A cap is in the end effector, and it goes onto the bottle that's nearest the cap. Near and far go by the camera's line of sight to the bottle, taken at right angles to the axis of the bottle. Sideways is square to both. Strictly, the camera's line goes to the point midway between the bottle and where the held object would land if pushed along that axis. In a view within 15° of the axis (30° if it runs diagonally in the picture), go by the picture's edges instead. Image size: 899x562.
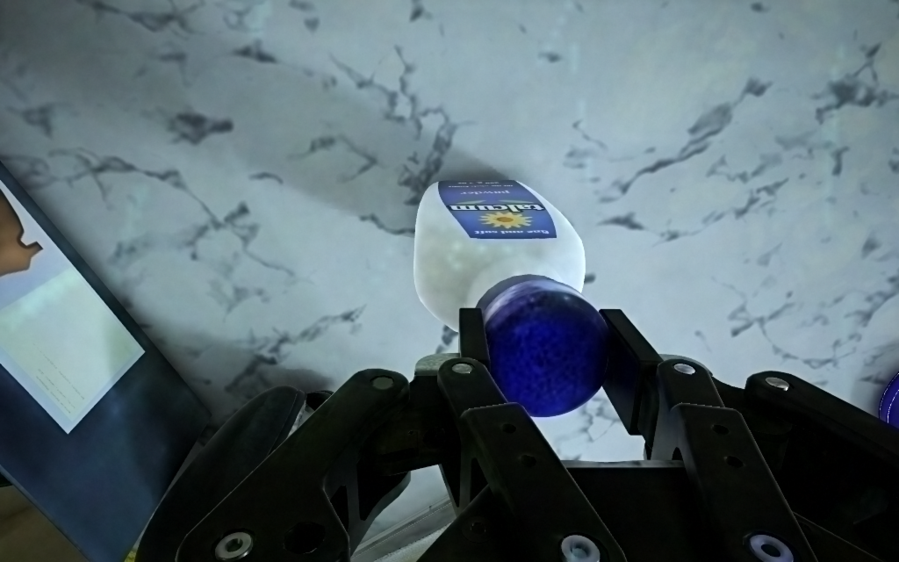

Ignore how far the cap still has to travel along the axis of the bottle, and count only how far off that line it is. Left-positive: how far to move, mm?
1.9 mm
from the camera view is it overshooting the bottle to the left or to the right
to the right
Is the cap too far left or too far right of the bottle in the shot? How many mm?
Right, 1.9 mm
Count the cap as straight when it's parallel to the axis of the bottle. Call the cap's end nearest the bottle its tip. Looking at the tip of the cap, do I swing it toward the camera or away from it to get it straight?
Toward
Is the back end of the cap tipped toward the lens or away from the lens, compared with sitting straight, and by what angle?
Toward the lens, 8°
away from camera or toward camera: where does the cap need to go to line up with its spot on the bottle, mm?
toward camera, 2.4 mm
